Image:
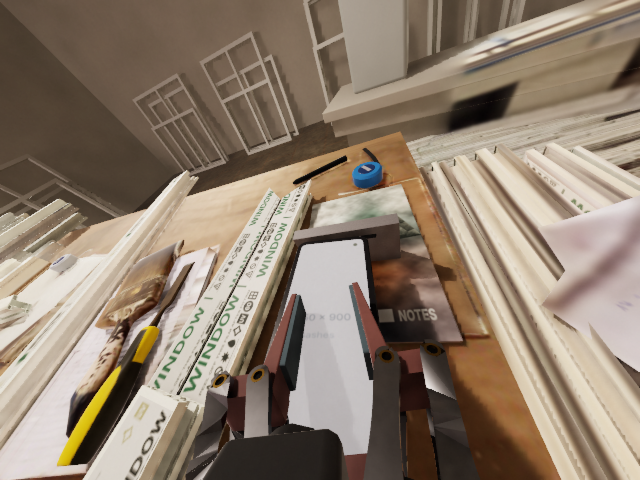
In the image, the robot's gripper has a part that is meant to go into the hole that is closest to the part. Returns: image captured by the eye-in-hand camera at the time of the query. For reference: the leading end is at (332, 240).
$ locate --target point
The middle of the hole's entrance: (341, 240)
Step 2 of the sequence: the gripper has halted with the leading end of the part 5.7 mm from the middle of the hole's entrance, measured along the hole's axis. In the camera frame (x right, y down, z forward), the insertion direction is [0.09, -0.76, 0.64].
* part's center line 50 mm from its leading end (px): (329, 271)
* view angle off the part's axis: 40°
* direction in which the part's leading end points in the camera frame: [0.11, -0.63, 0.77]
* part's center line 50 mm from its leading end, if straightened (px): (329, 277)
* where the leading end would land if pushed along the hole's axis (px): (332, 236)
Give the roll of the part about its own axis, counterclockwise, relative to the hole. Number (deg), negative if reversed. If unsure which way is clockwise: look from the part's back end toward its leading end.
-5
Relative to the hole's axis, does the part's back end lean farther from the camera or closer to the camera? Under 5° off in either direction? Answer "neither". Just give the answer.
closer
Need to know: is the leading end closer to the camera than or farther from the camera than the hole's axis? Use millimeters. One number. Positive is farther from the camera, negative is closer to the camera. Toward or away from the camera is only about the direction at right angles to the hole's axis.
-6.1
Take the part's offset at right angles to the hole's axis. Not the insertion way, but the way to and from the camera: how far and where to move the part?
6.1 mm farther from the camera
